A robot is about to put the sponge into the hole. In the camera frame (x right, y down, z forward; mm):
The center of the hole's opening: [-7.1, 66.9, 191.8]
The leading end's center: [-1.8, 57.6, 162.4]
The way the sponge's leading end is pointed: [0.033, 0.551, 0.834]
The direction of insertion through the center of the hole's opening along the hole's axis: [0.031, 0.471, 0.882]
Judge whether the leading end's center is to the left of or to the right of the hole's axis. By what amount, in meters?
Right, 0.006 m
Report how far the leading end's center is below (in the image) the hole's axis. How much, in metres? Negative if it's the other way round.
+0.006
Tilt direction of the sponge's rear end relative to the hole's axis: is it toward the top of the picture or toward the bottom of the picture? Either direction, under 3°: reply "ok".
Up
